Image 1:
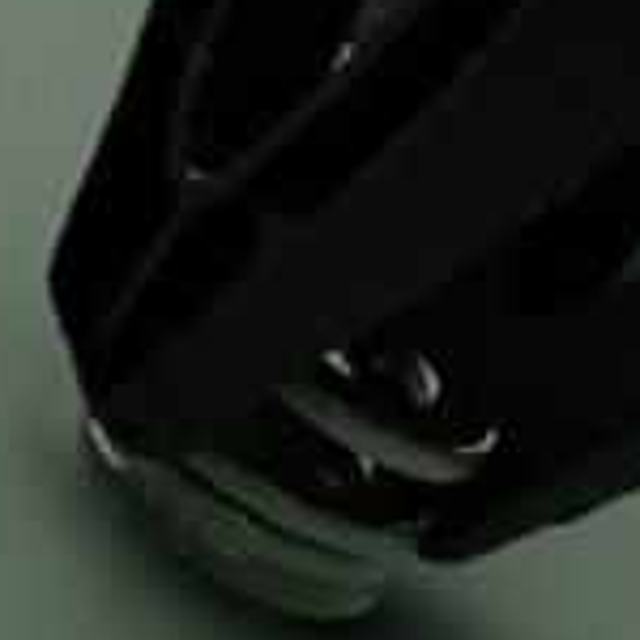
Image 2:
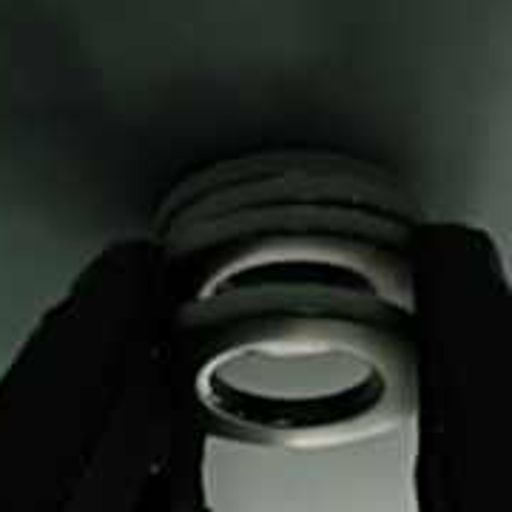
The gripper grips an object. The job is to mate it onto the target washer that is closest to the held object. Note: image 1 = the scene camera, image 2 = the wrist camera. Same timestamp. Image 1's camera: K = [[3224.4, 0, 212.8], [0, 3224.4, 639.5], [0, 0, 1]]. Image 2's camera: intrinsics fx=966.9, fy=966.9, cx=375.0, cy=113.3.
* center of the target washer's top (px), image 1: [286, 421]
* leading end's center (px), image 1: [334, 359]
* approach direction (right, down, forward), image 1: [-0.51, 0.77, 0.39]
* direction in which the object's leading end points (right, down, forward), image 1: [-0.56, 0.70, 0.44]
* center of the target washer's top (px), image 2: [292, 301]
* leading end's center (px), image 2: [293, 360]
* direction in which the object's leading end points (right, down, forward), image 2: [-0.03, -0.74, 0.67]
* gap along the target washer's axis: 4.7 mm
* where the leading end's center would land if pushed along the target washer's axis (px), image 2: [292, 297]
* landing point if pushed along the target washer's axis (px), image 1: [290, 427]

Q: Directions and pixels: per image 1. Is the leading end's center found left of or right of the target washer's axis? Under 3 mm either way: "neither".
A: neither

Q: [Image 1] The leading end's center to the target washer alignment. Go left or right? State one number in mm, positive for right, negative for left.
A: -0.4

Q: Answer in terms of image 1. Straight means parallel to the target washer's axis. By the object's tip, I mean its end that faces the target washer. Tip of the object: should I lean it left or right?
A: Right.

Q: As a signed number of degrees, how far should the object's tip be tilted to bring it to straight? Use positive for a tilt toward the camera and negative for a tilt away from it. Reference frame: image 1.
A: +3°

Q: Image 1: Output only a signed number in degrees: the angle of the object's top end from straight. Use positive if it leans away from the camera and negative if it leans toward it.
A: -3

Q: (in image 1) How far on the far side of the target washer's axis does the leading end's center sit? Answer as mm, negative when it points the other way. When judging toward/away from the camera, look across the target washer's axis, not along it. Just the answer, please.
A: -0.5

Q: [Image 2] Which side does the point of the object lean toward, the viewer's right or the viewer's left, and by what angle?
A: The viewer's right, 2°

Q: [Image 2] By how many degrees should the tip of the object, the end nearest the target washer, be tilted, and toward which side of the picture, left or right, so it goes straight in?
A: 2° to the left
